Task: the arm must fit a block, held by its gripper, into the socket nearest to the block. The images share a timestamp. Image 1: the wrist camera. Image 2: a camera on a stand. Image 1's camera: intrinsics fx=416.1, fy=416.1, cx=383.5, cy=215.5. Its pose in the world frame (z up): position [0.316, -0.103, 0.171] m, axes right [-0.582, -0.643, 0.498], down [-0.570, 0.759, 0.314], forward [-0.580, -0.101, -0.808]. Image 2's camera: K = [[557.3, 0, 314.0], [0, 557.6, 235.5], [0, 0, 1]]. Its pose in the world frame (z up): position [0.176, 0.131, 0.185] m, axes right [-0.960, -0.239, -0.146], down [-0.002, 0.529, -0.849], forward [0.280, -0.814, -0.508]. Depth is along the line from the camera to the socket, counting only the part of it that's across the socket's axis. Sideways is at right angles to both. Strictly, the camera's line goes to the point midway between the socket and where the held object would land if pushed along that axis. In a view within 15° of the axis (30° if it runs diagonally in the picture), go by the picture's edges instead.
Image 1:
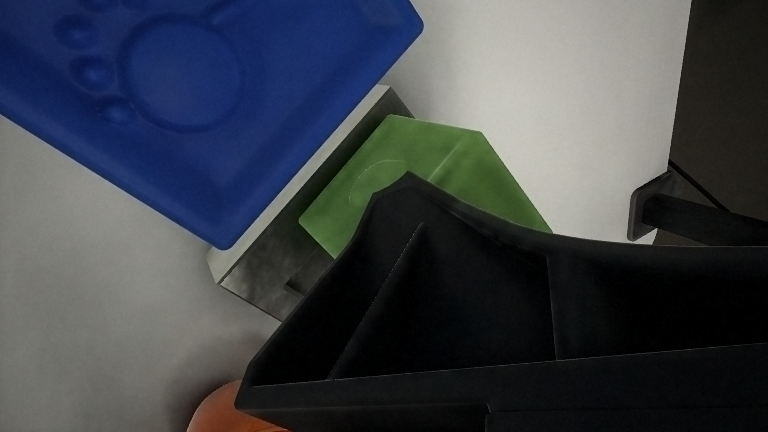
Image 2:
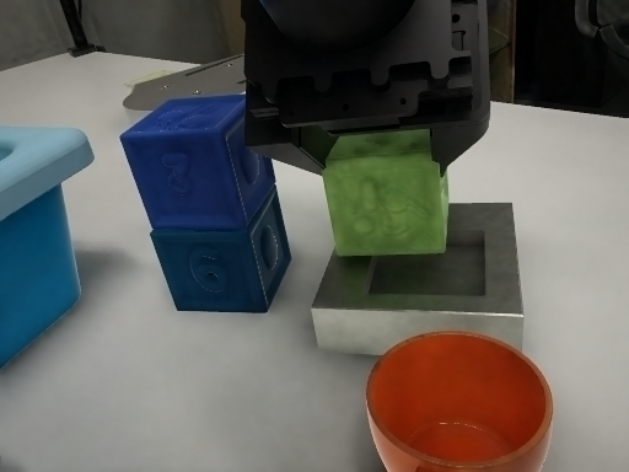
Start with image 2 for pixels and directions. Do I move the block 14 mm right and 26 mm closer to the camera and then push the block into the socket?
Yes. It's already straight, so go ahead.
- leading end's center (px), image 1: (386, 206)
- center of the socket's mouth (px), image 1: (369, 267)
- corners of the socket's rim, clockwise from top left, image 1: (373, 181), (441, 251), (366, 343), (281, 288)
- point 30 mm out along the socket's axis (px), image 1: (406, 300)
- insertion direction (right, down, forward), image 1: [-0.50, -0.31, 0.81]
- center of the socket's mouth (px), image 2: (426, 259)
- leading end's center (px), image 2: (395, 227)
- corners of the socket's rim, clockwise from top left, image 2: (379, 230), (484, 230), (485, 296), (361, 293)
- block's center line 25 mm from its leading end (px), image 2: (390, 185)
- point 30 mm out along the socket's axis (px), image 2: (423, 206)
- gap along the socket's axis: 4 mm
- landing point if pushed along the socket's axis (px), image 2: (396, 234)
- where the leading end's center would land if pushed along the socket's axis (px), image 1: (381, 203)
